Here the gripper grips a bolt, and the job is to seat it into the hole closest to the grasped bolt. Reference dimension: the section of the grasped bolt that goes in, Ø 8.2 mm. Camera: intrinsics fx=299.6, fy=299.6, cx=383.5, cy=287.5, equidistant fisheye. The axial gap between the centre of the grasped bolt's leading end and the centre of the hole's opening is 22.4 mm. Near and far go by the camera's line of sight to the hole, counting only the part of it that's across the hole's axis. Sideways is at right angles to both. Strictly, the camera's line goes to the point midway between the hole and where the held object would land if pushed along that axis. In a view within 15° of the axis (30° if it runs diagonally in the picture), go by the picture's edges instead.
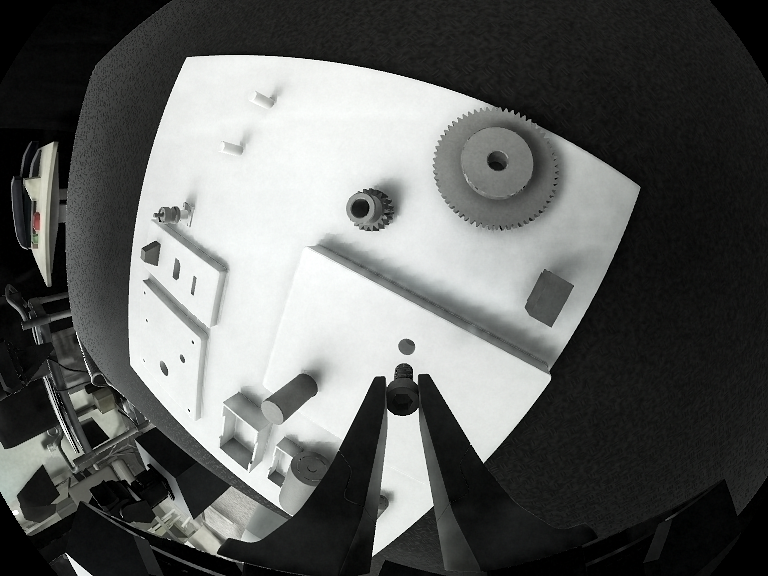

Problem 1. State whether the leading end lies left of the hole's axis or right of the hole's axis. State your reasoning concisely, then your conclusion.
Leading end at (403, 370), hole at (406, 346)
Gap along the axis ≈ 22.4 mm
Pushed straight in, it lands at (414, 352)
Its miss has a component of 9.7 px right
Scale that way ≈ 1.93 px/mm
Offset = 9.7 / 1.93 = 5.0 mm
So: right
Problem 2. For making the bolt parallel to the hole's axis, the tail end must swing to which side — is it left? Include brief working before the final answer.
Leading end at (403, 370)
20 mm back along its center line: (402, 391)
If it were straight, that would be at (391, 392)
The difference has a component of 9.5 px right
At about 2.56 px/mm, that's 9.5 / 2.56 = 3.7 mm
Its tail end leans asin(3.7 / 20) = 11° that way, so its leading end points left
So: yes
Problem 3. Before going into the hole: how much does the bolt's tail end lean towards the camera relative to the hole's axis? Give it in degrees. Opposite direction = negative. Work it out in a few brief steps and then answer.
Leading end at (403, 370)
20 mm back along its center line: (402, 391)
If it were straight, that would be at (391, 392)
The difference has a component of 5.9 px towards the camera
At about 2.14 px/mm, that's 5.9 / 2.14 = 2.8 mm
Its tail end leans asin(2.8 / 20) = 8° that way, so its leading end points away from the camera
So: 8
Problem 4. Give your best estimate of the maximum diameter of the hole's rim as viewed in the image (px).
17 px
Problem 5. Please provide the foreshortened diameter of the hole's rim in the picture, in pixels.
16 px
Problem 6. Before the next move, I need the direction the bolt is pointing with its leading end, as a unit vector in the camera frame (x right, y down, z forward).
[0.08, -0.14, 0.99]
